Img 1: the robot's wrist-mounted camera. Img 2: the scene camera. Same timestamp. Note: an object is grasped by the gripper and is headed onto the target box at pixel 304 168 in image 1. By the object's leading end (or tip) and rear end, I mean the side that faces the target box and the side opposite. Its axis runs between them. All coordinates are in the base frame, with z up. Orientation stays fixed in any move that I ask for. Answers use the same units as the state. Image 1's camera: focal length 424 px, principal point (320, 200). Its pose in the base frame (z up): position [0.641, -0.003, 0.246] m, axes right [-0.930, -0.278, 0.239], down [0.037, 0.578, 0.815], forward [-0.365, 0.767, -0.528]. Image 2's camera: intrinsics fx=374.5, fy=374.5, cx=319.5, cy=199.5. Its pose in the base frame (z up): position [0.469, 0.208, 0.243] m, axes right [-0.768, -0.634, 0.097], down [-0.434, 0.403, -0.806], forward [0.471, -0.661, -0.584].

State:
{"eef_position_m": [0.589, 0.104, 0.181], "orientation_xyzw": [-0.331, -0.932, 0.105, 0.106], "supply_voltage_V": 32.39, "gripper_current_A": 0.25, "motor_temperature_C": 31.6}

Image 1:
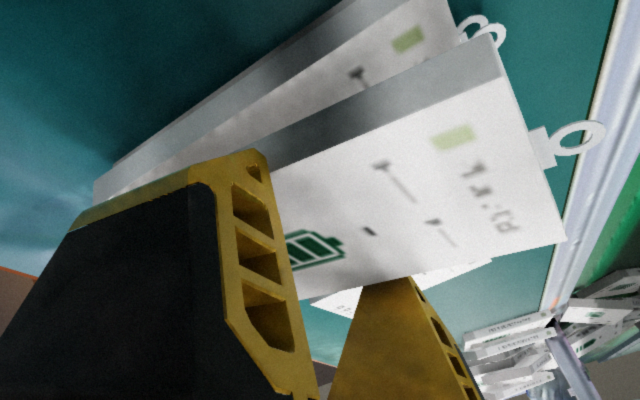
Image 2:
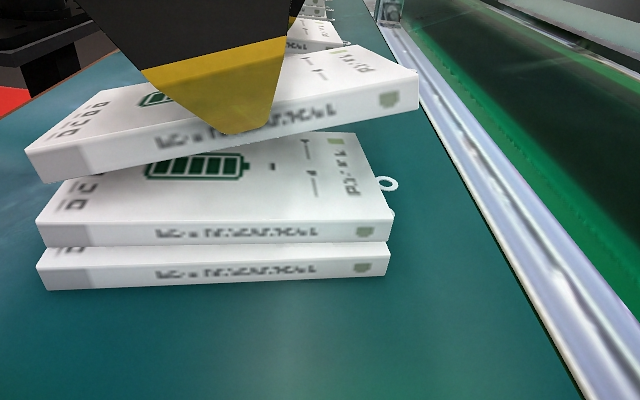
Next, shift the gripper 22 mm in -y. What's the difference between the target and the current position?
[0.000, -0.022, 0.000]
